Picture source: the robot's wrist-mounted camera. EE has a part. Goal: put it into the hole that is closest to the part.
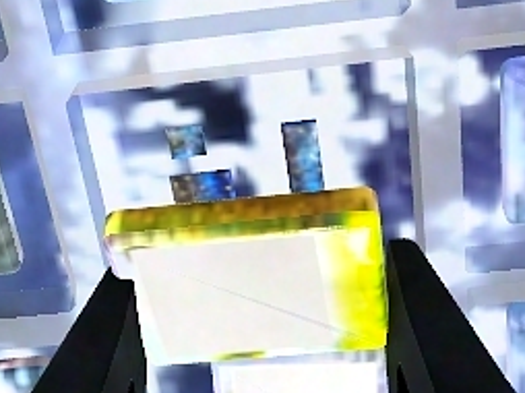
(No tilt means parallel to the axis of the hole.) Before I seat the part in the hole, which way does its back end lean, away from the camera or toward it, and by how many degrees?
Away from the camera, by 13 degrees.
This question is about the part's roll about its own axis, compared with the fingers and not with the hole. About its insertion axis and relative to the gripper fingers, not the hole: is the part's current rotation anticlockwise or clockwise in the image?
anticlockwise
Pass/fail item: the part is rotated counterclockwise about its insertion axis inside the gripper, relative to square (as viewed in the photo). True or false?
True
